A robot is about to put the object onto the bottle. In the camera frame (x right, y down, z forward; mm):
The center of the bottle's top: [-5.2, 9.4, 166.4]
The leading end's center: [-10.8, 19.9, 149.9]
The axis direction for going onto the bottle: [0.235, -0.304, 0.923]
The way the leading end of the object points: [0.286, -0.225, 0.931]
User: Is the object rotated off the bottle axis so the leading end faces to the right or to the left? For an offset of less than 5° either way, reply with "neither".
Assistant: neither
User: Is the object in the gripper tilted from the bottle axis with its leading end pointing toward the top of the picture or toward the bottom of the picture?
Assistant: Down
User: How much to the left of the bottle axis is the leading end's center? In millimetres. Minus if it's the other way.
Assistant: 1.0
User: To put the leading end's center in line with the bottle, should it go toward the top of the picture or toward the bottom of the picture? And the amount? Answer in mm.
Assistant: 4.8 mm up
